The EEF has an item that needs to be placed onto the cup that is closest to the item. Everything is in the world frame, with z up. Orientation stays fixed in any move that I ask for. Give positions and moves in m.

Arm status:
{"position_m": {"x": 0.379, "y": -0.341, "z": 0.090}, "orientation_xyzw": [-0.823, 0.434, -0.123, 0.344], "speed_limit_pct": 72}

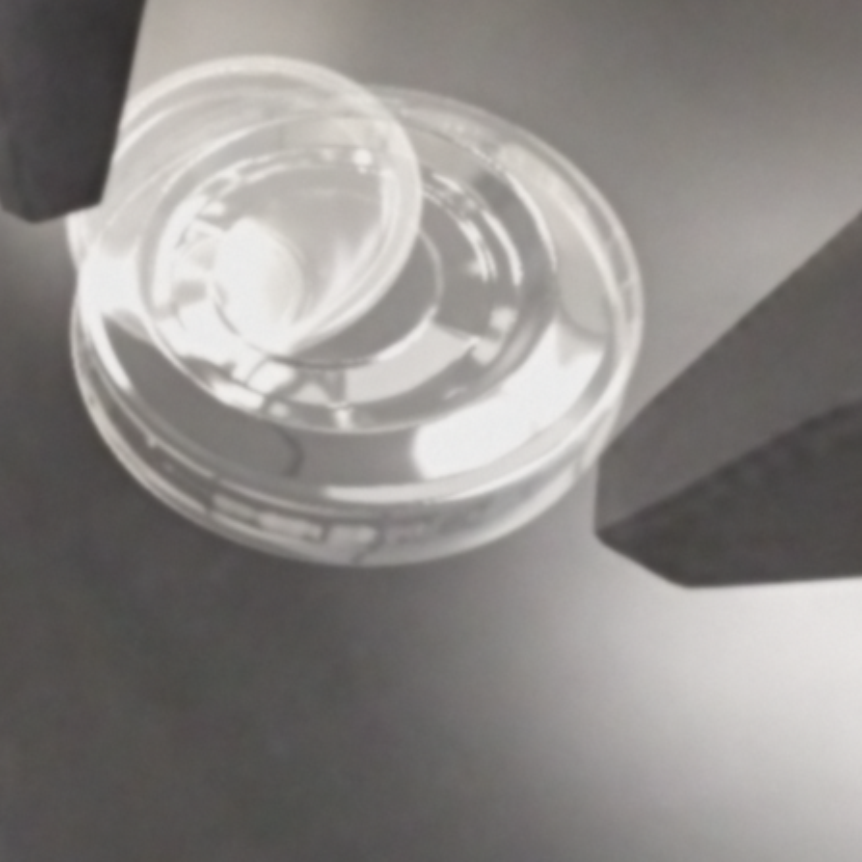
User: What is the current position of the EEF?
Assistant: {"x": 0.379, "y": -0.341, "z": 0.090}
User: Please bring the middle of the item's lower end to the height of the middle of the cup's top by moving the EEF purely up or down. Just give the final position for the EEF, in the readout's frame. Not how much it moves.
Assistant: {"x": 0.379, "y": -0.341, "z": 0.078}
